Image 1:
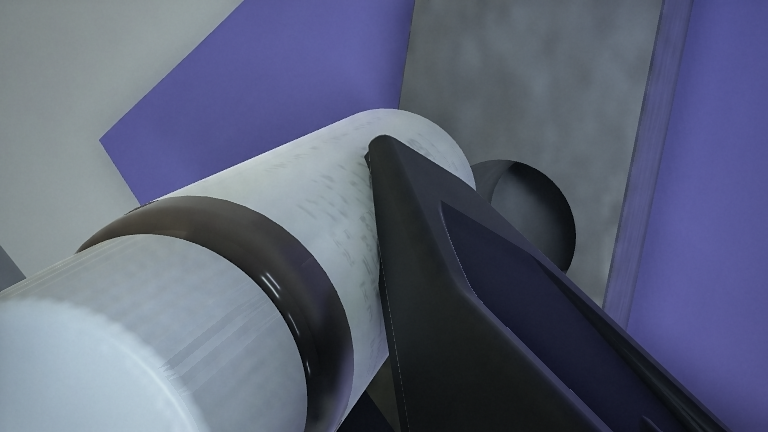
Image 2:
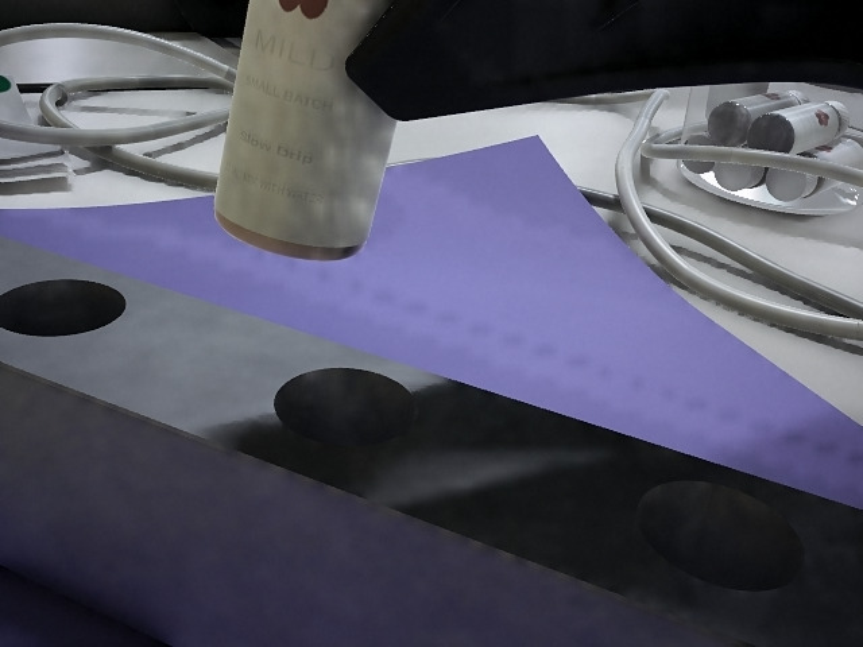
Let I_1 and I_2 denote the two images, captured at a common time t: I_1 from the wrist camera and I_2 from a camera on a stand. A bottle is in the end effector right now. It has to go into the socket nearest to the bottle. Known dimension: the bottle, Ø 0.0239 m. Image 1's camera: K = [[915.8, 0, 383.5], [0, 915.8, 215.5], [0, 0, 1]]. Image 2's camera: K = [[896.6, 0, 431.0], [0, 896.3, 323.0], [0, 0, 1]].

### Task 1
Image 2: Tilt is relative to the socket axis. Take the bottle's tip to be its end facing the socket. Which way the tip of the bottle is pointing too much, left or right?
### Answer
It points too much to the left.

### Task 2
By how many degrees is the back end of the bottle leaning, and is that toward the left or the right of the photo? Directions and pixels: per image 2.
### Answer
9°, toward the right.

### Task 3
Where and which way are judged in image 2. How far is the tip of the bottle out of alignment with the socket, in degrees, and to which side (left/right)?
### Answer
9 degrees, left

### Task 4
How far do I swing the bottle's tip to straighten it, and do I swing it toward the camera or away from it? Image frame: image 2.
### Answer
4°, away from the camera

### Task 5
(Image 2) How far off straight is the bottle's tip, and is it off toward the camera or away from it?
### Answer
4°, toward the camera

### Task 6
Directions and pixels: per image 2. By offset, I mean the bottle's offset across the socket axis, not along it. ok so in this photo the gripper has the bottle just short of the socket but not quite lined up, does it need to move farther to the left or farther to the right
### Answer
farther to the right

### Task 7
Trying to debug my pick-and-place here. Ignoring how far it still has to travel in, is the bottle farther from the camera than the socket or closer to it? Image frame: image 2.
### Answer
Closer

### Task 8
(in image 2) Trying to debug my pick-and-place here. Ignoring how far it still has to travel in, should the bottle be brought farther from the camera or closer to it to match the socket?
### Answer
Farther
